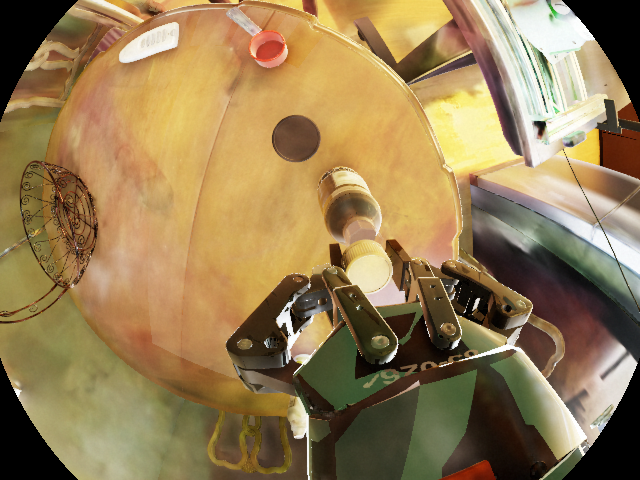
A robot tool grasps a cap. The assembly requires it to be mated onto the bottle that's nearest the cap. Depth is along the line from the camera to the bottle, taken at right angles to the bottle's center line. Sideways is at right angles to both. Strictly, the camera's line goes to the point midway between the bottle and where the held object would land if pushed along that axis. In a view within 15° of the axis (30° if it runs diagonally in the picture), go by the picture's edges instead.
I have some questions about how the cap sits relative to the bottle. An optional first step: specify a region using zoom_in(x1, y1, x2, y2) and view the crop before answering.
zoom_in(290, 200, 390, 300)
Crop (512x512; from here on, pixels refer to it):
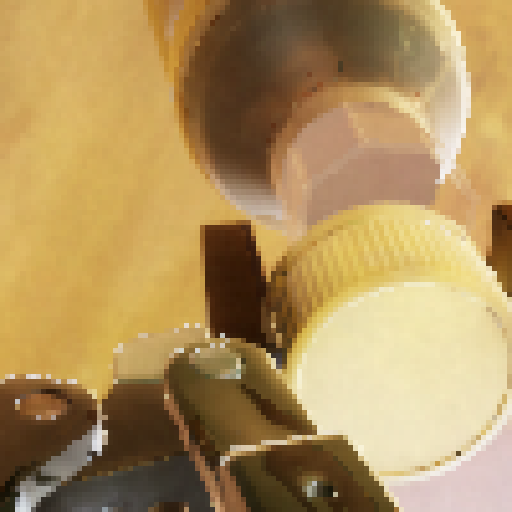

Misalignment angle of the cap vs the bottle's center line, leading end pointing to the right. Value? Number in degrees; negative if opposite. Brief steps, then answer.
Leading end at [377, 312]
20 mm back along its center line: [407, 388]
If it were straight, that would be at [405, 390]
The difference has a component of 2.7 px to the right
At about 8.0 px/mm, that's 2.7 / 8.0 = 0.3 mm
Its back end leans asin(0.3 / 20) = 1° that way, so its leading end points to the left
Answer: -1

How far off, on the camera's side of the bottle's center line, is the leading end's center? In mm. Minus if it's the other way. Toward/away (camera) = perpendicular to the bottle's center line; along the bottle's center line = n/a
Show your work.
Leading end at [377, 312], bottle at [386, 226]
Gap along the axis ≈ 8.2 mm
Pushed straight on, it lands at [367, 285]
Its miss has a component of 46.4 px further from the camera
Scale that way ≈ 6.1 px/mm
Offset = 46.4 / 6.1 = 7.6 mm
Answer: -7.6
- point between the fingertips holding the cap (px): [368, 275]
